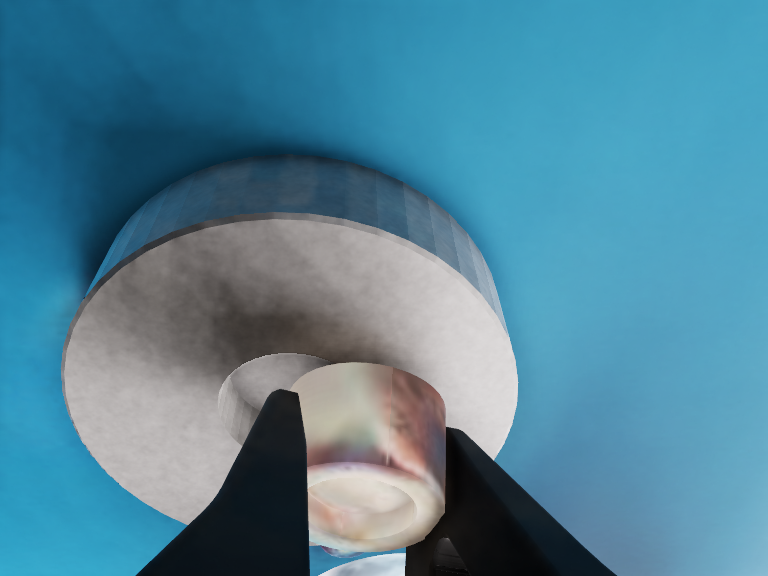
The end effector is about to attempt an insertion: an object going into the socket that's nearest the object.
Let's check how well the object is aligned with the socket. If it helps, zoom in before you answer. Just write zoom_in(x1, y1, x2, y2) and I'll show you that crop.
zoom_in(120, 136, 560, 576)
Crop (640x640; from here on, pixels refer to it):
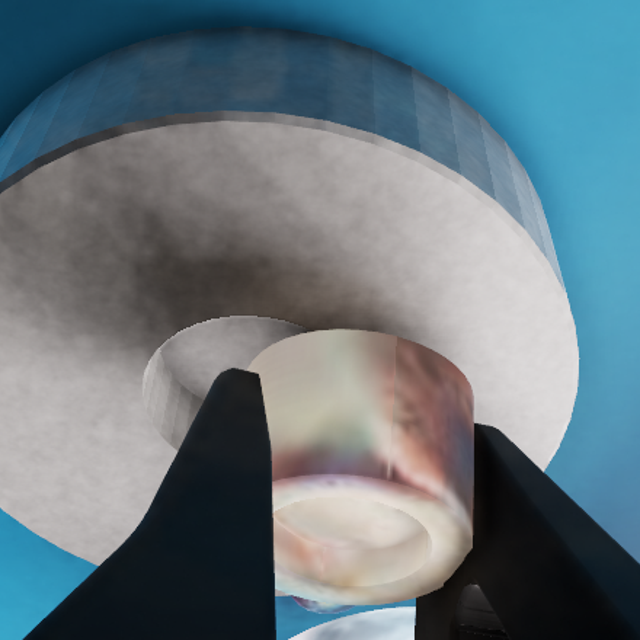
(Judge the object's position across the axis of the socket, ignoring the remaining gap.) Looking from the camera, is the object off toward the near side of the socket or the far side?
Near side
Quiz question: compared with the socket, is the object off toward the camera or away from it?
Toward it
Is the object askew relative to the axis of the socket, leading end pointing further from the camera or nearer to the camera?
nearer
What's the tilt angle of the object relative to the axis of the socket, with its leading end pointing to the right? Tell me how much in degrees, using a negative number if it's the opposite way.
4
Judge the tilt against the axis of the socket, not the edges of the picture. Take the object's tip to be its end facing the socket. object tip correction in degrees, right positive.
-4
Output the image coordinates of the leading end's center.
[358, 397]
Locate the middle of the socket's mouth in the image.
[252, 400]
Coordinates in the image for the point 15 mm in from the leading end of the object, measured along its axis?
[345, 546]
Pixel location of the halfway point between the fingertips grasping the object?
[344, 446]
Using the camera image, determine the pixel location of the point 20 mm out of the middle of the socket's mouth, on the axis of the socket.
[235, 565]
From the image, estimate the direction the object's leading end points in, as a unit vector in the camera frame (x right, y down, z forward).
[0.06, -0.74, 0.67]
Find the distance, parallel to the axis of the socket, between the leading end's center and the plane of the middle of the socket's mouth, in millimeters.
5.6 mm
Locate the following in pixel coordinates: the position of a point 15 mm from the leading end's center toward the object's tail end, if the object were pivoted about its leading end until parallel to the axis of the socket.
[360, 526]
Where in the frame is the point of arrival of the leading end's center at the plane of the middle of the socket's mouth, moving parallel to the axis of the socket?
[358, 357]
